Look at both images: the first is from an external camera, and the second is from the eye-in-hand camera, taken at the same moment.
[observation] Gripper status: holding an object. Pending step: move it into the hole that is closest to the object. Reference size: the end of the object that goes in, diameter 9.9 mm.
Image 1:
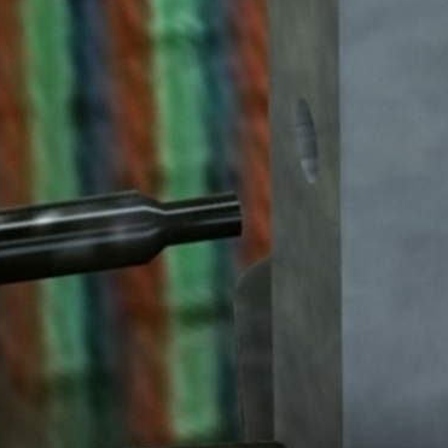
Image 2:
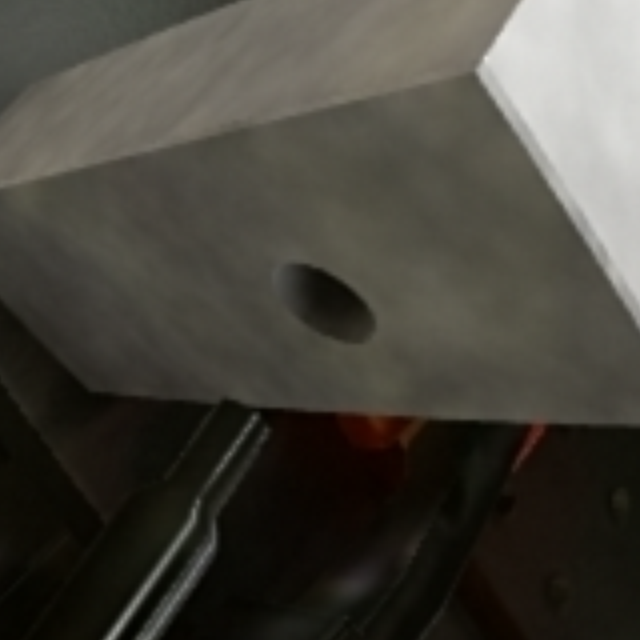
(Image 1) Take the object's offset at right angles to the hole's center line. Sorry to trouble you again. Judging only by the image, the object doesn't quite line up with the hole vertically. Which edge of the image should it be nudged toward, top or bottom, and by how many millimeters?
Top, 9 mm
